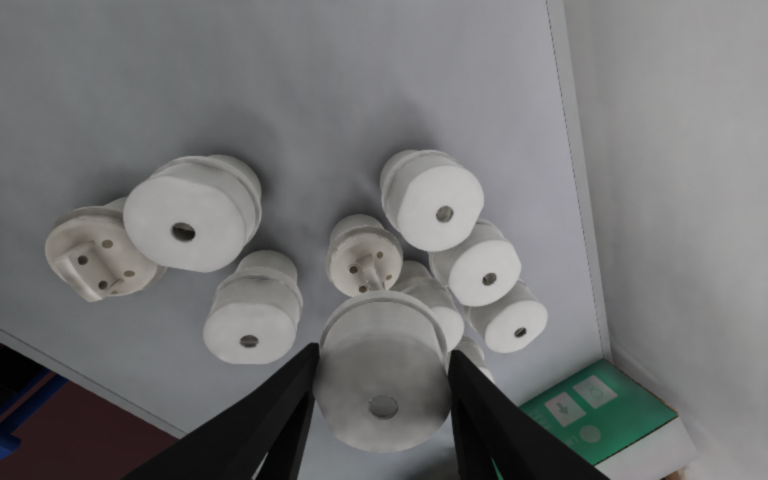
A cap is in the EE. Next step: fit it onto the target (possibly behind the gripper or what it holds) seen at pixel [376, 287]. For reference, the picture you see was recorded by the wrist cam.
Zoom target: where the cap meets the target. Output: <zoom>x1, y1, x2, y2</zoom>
<zoom>320, 220, 540, 440</zoom>
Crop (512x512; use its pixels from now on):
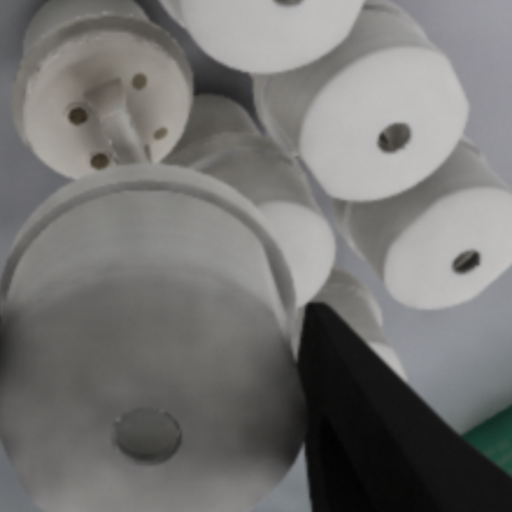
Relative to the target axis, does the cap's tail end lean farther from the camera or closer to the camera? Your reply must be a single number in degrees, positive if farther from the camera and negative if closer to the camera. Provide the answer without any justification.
-15
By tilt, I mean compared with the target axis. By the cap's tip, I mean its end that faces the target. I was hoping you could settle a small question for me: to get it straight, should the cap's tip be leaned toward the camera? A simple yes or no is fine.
Yes
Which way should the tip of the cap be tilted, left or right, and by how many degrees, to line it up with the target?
Left, 8 degrees
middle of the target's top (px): (131, 157)
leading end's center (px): (147, 295)
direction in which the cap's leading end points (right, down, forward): [0.00, -0.24, 0.97]
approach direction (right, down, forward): [-0.20, -0.44, 0.88]
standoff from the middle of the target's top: 0.041 m
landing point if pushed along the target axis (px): (112, 159)
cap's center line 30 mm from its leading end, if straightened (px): (189, 461)
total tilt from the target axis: 17°
